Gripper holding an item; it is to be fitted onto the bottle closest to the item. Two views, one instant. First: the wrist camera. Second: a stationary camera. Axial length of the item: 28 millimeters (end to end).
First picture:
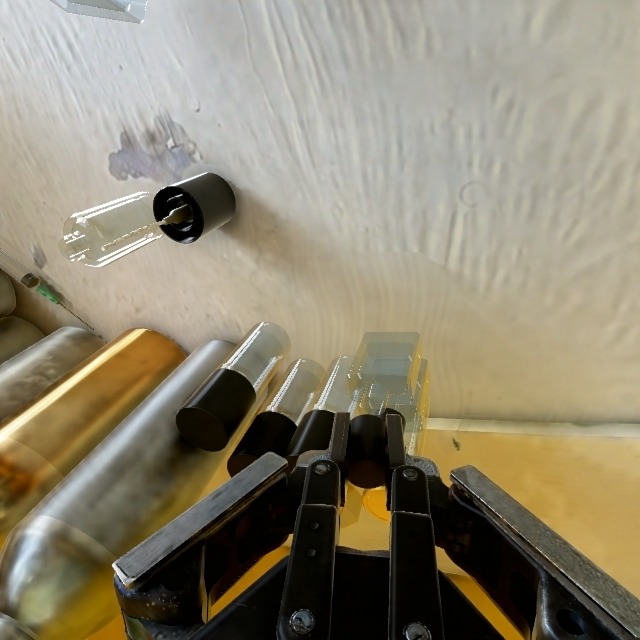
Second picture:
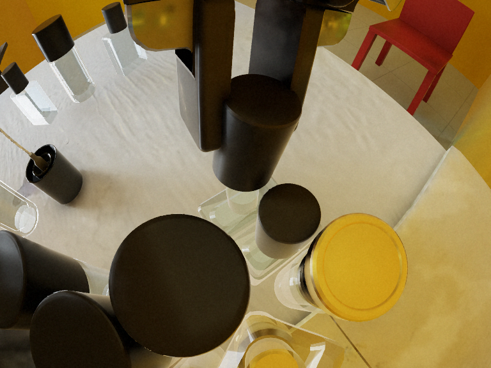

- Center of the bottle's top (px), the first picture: [373, 405]
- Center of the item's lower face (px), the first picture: [367, 428]
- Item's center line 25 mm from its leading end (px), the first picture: [366, 470]
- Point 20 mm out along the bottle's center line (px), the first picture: [365, 432]
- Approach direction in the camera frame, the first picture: [0.31, -0.49, 0.82]
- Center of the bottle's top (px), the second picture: [242, 188]
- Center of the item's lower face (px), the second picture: [242, 164]
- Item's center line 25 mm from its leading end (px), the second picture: [260, 104]
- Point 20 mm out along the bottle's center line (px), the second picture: [241, 160]
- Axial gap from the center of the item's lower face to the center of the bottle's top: 17.1 mm
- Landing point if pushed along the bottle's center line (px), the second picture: [243, 188]
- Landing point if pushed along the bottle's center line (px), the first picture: [374, 406]
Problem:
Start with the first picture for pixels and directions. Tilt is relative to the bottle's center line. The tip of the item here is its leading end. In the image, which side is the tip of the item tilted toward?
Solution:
Left
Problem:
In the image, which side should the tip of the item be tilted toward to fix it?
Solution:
Right
